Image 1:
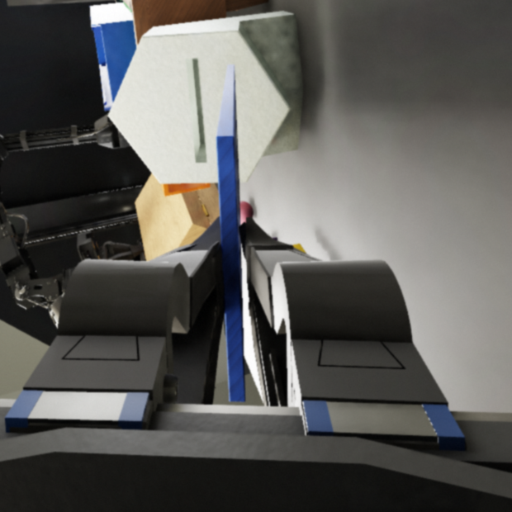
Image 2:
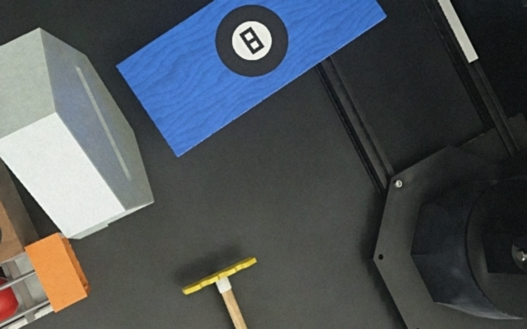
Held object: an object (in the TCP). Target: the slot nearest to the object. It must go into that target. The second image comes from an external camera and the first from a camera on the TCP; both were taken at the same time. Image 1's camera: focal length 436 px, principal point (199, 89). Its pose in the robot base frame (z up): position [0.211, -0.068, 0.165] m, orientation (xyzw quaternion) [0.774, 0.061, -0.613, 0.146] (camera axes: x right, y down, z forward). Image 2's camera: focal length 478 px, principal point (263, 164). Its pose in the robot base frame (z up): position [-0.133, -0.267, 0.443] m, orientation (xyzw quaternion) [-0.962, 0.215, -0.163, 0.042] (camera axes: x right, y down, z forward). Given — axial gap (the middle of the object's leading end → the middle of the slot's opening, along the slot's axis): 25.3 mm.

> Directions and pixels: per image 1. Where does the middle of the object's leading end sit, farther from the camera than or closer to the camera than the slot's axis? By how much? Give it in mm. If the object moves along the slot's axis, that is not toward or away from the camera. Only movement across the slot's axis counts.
Closer, 8.9 mm
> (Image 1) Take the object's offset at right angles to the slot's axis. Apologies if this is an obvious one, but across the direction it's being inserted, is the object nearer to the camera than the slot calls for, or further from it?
nearer
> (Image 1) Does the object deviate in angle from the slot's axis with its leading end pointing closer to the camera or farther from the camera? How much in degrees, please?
Farther, 9°
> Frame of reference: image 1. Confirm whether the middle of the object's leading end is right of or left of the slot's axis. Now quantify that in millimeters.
Right, 28.8 mm
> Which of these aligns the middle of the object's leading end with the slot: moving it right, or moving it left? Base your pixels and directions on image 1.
Left
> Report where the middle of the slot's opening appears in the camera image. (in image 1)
(196, 112)
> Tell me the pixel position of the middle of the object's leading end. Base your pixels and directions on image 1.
(233, 121)
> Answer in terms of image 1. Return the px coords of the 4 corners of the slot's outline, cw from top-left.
(185, 58), (197, 57), (207, 162), (195, 162)
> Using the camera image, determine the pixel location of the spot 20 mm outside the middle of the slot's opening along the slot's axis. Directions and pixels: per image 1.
(193, 122)
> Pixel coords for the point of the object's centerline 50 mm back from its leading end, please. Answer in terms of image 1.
(233, 140)
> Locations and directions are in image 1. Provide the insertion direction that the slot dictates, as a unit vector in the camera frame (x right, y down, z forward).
[0.11, -0.31, 0.94]
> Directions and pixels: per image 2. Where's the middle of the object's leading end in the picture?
(146, 111)
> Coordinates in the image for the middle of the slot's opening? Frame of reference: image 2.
(103, 123)
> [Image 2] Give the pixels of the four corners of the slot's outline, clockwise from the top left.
(74, 65), (79, 68), (132, 180), (128, 180)
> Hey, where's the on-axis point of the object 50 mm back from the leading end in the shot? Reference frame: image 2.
(201, 75)
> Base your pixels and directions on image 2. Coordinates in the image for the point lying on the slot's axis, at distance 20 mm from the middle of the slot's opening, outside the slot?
(129, 111)
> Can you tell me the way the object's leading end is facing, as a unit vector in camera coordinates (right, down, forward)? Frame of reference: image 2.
[-0.83, 0.56, -0.03]
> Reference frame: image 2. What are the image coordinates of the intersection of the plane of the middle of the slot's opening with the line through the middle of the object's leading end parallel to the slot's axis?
(117, 125)
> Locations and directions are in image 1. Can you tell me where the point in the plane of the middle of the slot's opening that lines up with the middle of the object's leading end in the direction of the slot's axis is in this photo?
(234, 109)
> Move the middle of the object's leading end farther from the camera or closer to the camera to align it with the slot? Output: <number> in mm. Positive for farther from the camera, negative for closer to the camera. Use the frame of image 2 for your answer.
-29.6
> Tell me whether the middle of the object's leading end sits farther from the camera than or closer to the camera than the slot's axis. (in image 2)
Farther
